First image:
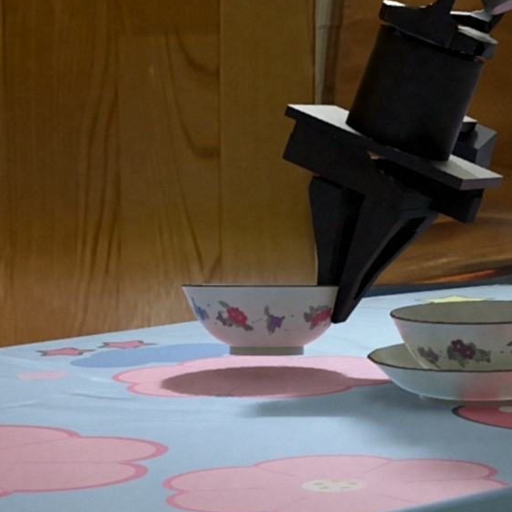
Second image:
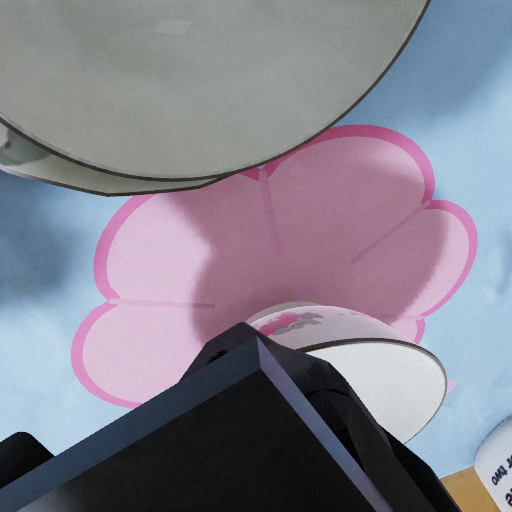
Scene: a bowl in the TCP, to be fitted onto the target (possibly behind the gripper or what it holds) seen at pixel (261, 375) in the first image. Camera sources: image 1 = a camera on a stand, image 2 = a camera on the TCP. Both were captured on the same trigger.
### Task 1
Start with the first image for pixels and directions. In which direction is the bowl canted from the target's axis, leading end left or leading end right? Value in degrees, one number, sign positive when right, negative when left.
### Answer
-2

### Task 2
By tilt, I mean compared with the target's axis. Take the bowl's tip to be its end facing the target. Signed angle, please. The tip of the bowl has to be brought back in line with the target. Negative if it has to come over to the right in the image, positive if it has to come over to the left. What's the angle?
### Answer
-2°

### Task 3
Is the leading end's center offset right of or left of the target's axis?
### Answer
Right

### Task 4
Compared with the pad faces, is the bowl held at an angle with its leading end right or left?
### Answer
Right

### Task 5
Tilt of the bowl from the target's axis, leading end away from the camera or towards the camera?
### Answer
Towards

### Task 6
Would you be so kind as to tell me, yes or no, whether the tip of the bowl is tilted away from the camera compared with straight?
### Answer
No

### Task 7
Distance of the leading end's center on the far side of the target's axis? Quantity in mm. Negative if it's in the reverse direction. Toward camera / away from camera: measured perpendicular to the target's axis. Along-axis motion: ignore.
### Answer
5.2

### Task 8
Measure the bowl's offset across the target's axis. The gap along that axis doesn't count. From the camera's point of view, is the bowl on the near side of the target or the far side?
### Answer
The far side.
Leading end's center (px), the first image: (266, 354)
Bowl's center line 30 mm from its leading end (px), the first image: (266, 298)
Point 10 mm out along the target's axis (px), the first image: (260, 356)
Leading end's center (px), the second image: (284, 338)
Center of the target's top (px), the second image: (288, 310)
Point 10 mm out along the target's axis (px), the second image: (298, 329)
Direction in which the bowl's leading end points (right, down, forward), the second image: [-0.22, -0.69, 0.69]
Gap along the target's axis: 10.3 mm
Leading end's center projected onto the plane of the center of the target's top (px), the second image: (274, 318)
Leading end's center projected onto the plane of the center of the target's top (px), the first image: (267, 373)
